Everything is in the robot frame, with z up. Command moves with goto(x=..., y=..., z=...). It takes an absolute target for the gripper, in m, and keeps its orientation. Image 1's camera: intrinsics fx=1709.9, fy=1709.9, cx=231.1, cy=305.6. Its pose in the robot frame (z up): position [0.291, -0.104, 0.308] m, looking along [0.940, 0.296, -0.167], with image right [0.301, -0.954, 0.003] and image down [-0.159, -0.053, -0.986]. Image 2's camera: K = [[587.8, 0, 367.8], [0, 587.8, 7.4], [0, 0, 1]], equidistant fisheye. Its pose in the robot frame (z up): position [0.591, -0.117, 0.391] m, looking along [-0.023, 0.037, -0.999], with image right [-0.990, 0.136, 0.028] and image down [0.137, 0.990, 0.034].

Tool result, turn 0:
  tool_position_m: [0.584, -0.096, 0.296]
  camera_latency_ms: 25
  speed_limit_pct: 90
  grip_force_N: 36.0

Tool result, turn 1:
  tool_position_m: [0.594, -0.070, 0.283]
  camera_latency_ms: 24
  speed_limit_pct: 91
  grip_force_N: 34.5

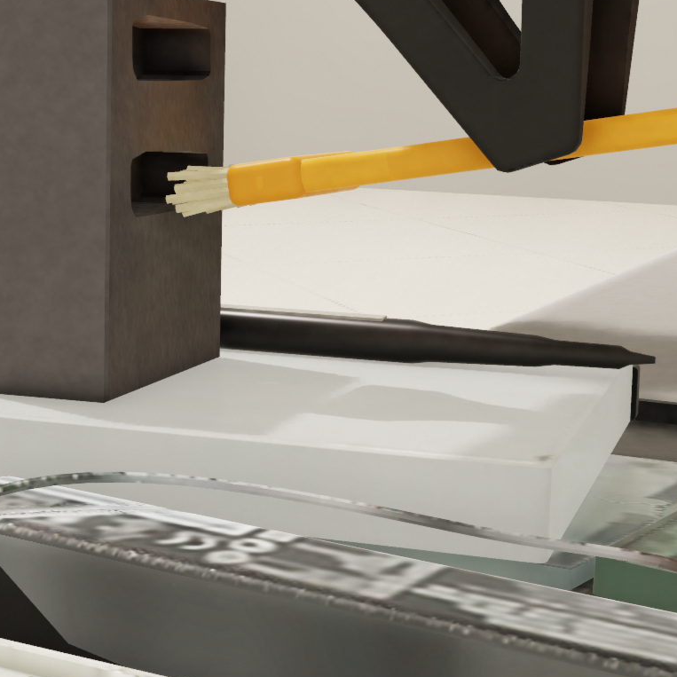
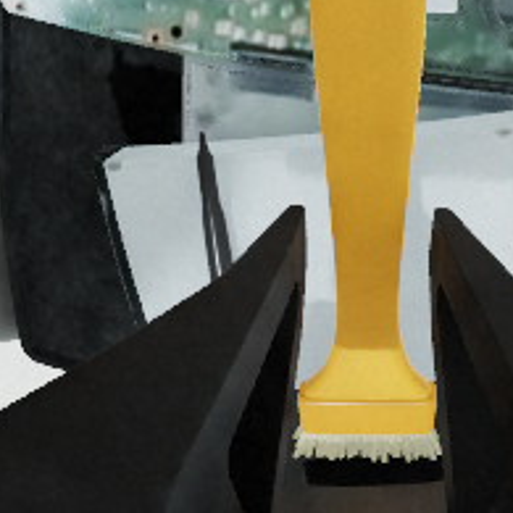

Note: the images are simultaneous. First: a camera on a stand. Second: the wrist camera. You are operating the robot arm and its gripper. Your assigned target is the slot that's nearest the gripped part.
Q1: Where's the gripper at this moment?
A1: [0.594, -0.070, 0.283]
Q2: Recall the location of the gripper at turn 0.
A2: [0.584, -0.096, 0.296]
